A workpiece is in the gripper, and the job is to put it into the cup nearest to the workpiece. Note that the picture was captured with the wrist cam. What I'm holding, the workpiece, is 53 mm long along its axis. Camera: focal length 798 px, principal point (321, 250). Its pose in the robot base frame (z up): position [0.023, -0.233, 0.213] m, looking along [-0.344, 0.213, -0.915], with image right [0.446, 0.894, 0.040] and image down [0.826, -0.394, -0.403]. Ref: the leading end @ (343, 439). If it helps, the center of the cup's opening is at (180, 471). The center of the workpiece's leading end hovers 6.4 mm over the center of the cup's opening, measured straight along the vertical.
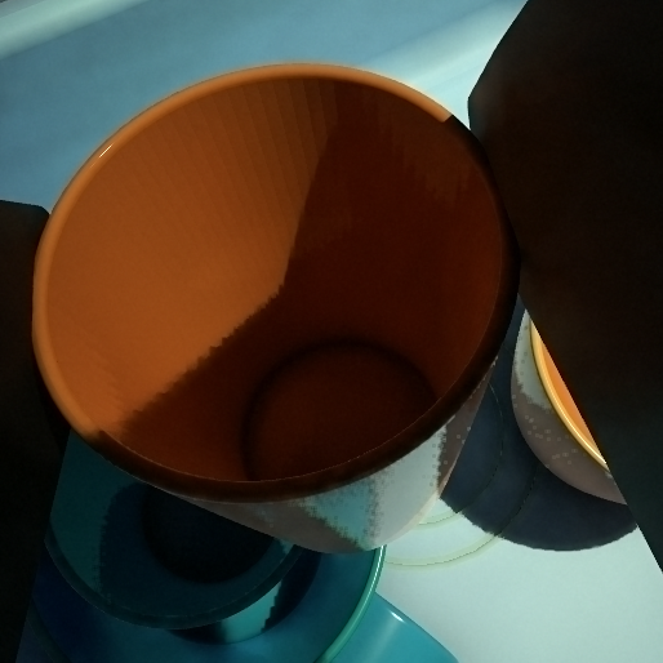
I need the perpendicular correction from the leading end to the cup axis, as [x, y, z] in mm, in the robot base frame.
[-7.2, -22.0, 0.0]

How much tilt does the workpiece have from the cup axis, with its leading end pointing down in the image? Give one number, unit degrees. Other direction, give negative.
6.8

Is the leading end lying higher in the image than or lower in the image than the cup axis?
higher

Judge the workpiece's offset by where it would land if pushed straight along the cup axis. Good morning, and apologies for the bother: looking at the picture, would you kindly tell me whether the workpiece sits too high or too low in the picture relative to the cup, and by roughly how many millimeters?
Too high, by 3 mm

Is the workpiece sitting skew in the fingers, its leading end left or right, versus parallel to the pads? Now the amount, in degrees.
left, 2.0°

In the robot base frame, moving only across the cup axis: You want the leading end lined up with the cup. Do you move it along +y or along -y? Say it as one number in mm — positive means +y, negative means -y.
-22

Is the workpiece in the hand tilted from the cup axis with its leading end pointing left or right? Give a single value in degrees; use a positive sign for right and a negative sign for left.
10.7

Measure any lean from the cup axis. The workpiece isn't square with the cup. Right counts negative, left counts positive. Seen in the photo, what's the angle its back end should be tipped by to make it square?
-10.7°

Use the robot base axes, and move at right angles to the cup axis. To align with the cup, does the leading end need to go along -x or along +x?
-x

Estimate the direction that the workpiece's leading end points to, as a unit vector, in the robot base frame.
[0.19, 0.11, -0.98]

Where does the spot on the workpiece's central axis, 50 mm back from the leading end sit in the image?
(271, 262)

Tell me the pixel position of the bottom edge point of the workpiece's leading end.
(343, 556)

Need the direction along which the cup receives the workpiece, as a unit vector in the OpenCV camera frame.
[-0.04, 0.40, 0.91]

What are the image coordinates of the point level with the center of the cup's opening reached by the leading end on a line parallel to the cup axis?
(340, 448)

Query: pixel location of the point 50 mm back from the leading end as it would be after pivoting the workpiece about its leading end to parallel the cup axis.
(384, 325)

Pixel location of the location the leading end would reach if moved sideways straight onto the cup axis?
(175, 464)
